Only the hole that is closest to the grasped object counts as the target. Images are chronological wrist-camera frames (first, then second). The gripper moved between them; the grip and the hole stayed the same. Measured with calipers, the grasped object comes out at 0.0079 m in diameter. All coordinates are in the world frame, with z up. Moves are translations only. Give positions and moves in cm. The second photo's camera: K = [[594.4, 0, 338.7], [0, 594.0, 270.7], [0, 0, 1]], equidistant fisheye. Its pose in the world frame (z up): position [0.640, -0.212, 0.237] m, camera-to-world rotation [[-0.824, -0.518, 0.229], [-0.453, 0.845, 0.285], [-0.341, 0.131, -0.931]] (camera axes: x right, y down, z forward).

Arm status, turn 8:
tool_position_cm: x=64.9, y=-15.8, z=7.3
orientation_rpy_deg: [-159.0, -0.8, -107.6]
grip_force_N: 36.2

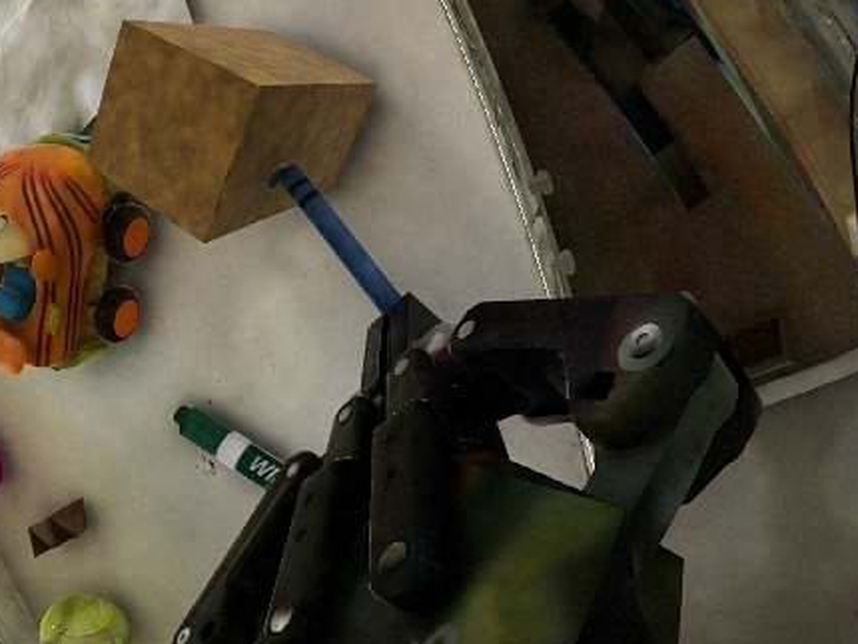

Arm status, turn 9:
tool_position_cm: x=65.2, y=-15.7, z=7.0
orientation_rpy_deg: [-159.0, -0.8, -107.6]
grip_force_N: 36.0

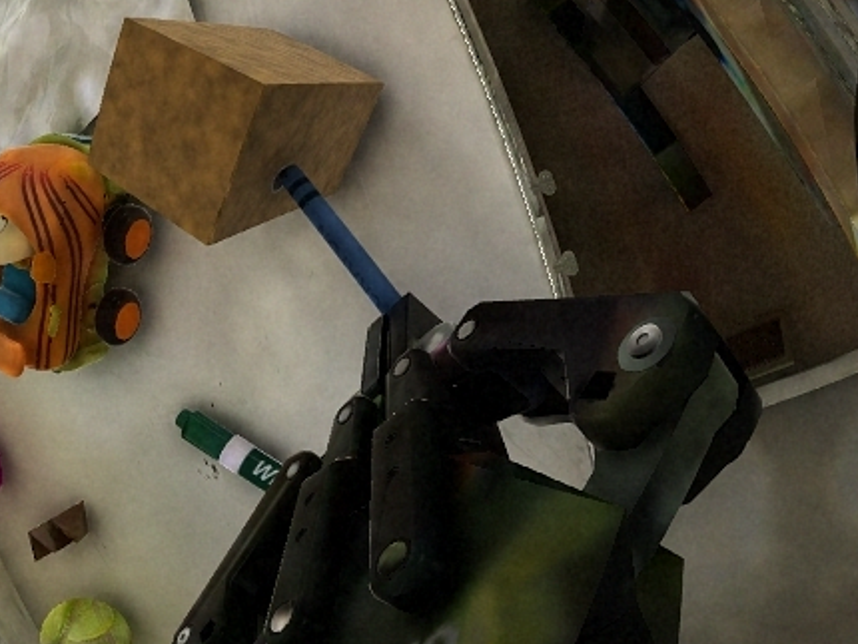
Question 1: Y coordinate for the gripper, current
-15.7 cm
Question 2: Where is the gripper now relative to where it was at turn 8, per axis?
x=0.3, y=0.1, z=-0.3
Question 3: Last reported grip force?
36.0 N
